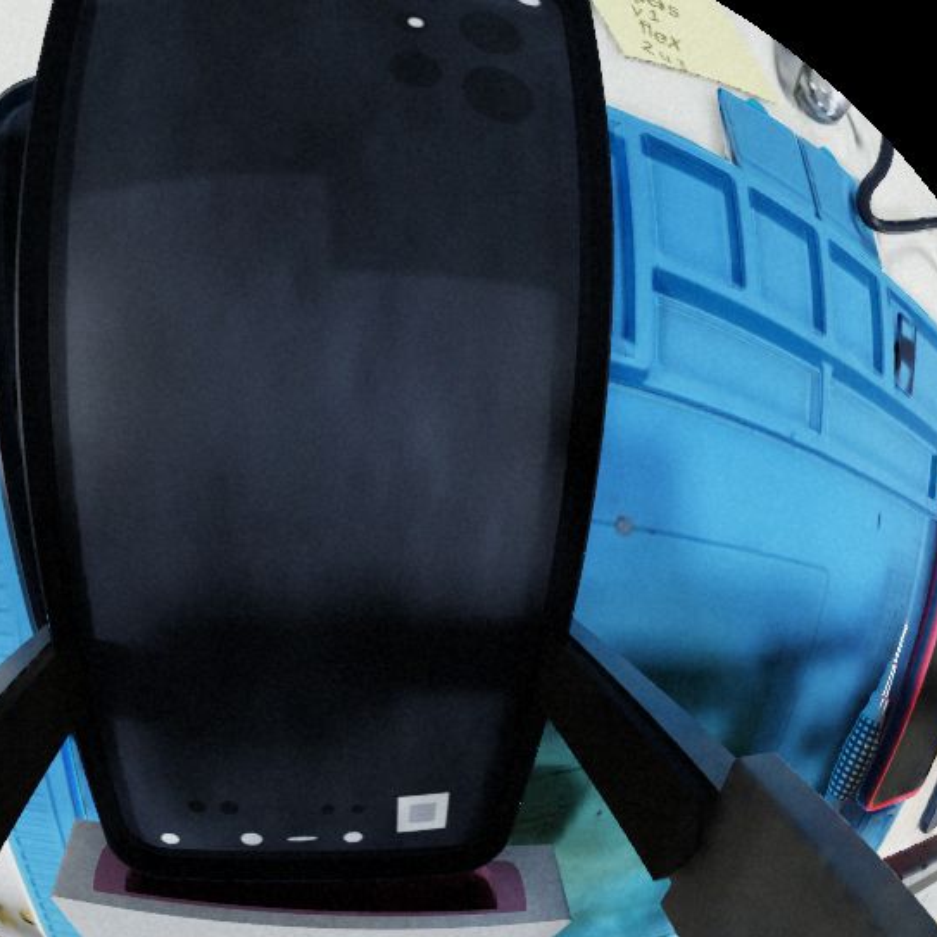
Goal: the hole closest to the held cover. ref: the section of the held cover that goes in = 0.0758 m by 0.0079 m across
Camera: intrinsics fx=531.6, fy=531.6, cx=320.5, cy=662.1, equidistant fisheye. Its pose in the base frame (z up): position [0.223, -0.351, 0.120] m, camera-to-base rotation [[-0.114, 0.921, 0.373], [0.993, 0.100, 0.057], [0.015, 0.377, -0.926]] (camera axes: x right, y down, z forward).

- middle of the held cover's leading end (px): (308, 869)
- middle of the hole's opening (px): (314, 886)
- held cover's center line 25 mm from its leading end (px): (309, 773)
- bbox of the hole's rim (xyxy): [122, 845, 498, 909]
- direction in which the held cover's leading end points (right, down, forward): [-0.02, 0.88, 0.47]
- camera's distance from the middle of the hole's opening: 11.3 cm
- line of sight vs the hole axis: 26 degrees
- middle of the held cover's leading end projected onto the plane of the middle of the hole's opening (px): (305, 885)
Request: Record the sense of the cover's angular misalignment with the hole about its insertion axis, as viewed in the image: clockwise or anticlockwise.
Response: anticlockwise
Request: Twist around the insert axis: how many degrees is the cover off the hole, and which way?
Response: 2°, counterclockwise
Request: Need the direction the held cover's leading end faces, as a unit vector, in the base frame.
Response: [0.99, 0.09, -0.11]
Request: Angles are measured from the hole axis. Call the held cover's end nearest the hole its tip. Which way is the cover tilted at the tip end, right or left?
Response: Right
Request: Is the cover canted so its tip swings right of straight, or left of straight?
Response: Right
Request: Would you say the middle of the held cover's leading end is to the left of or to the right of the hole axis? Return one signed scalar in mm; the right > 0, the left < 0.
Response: -1.9
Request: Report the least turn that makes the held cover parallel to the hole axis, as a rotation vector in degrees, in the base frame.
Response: [-2, 12, -4]
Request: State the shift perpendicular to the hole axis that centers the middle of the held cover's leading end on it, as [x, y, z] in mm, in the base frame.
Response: [0.0, 1.9, 0.1]
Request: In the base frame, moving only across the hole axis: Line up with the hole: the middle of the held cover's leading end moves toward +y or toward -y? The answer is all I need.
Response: +y
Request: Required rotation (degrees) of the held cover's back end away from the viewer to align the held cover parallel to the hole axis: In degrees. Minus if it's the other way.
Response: -12
